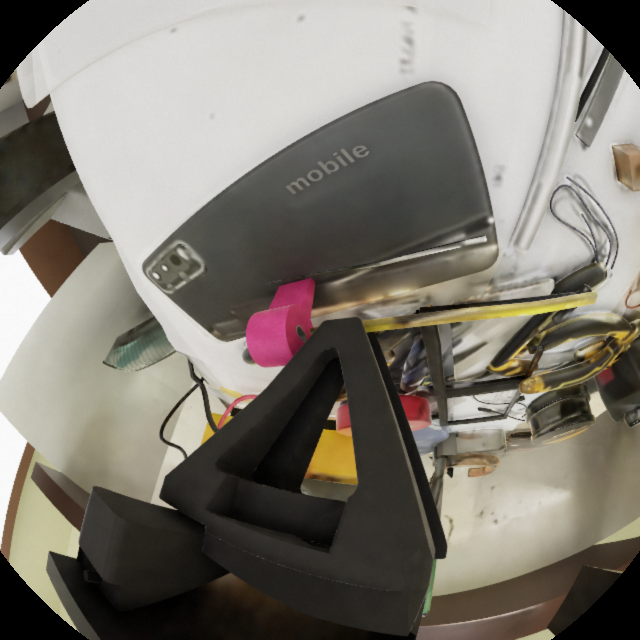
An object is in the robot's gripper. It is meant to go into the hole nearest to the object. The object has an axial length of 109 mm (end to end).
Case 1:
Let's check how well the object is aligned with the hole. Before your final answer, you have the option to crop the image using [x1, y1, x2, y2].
[280, 280, 400, 400]
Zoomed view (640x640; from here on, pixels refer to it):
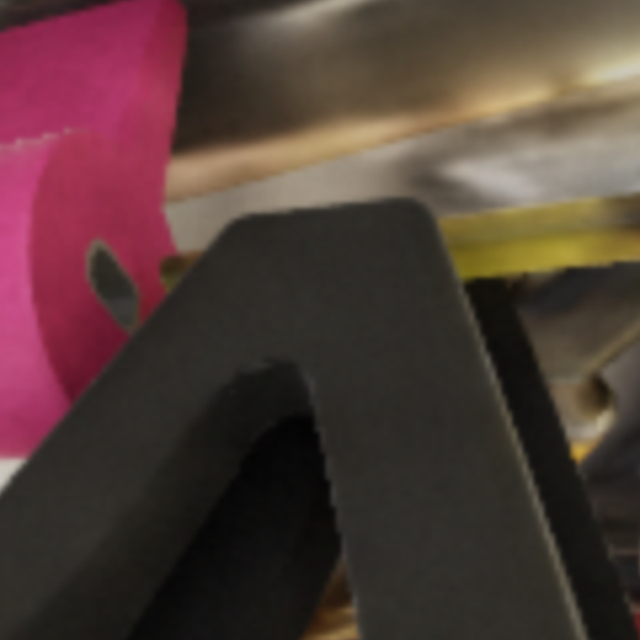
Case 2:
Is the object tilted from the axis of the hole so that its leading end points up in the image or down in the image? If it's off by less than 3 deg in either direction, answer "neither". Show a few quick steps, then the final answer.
Leading end at [170, 284]
30 mm back along its center line: [583, 237]
If it were straight, that would be at [582, 218]
The difference has a component of 19.2 px down in the image
At about 15.41 px/mm, that's 19.2 / 15.41 = 1.2 mm
Its tail end leans asin(1.2 / 30) = 2° that way, so its leading end points up in the image
Answer: neither
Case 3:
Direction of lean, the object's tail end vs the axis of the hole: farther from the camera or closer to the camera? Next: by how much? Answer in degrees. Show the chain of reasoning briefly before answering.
Leading end at [170, 284]
30 mm back along its center line: [583, 237]
If it were straight, that would be at [582, 218]
The difference has a component of 1.1 px closer to the camera
At about 2.5 px/mm, that's 1.1 / 2.5 = 0.4 mm
Its tail end leans asin(0.4 / 30) = 1° that way, so its leading end points farther from the camera
Answer: 1 deg closer
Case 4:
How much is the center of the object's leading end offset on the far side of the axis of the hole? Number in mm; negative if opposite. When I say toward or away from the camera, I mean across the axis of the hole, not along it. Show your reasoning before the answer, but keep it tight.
Leading end at [170, 284], hole at [114, 286]
Gap along the axis ≈ 1.5 mm
Pushed straight in, it lands at [152, 286]
Its miss has a component of 38.1 px farther from the camera
Scale that way ≈ 6.49 px/mm
Offset = 38.1 / 6.49 = 5.9 mm
Answer: +5.9
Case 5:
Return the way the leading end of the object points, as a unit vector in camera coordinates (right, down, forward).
[-0.90, 0.12, 0.42]
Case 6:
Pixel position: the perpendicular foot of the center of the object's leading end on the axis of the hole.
[132, 284]
